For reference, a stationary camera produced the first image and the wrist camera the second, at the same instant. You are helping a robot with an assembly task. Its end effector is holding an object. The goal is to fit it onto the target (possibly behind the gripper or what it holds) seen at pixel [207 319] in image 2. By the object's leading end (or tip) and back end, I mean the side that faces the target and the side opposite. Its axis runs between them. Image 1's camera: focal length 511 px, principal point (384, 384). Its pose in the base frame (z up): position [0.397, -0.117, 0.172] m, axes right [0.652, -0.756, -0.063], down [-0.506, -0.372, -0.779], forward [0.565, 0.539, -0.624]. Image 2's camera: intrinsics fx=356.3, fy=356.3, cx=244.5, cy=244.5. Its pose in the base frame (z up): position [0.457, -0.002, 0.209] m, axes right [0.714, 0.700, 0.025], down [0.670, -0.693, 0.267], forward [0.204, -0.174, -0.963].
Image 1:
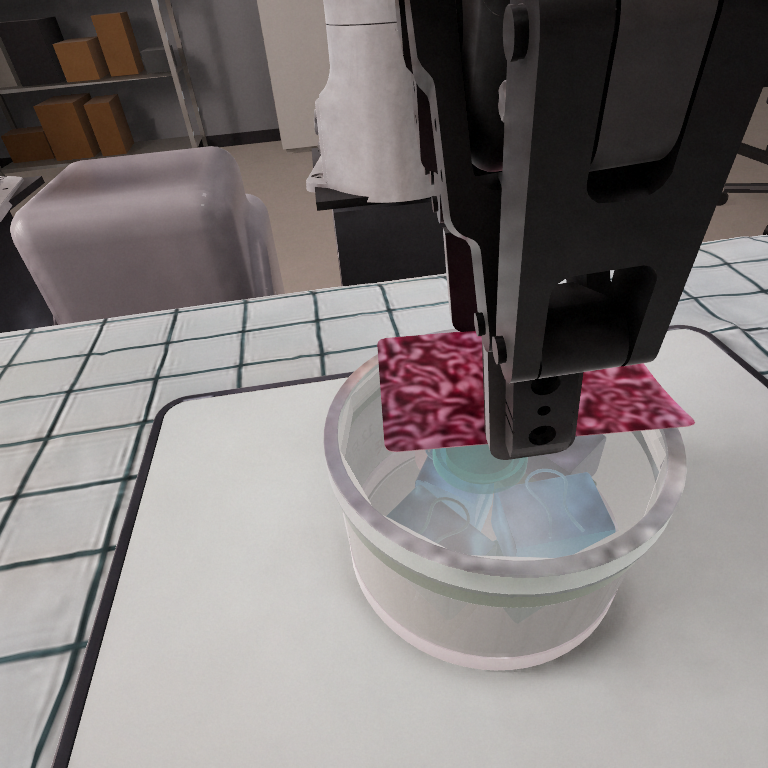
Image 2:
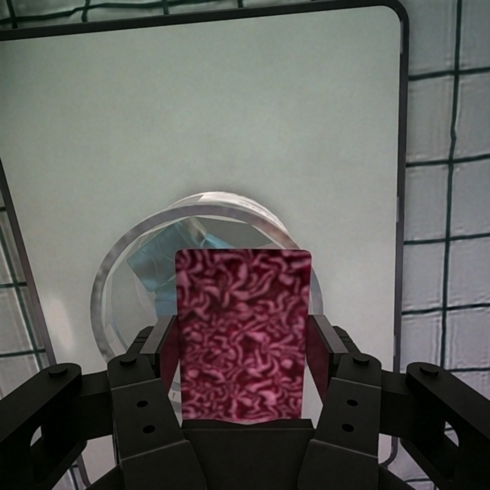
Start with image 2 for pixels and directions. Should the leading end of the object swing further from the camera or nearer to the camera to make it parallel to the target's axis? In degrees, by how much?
Further, 1 deg
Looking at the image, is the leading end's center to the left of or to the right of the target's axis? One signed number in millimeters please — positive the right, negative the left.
15.3
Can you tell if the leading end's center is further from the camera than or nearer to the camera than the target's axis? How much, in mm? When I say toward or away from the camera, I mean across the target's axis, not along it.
Further, 9.3 mm
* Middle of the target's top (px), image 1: (494, 420)
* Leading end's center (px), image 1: (516, 384)
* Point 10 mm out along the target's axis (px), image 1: (496, 394)
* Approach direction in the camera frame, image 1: [0.06, 0.78, 0.62]
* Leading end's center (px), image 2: (241, 341)
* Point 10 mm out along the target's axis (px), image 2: (206, 330)
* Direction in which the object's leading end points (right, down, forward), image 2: [-0.02, -0.28, 0.96]
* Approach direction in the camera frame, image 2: [-0.02, -0.27, 0.96]
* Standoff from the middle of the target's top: 0.9 mm
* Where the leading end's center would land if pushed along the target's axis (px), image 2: (241, 340)
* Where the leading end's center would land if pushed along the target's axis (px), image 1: (515, 386)
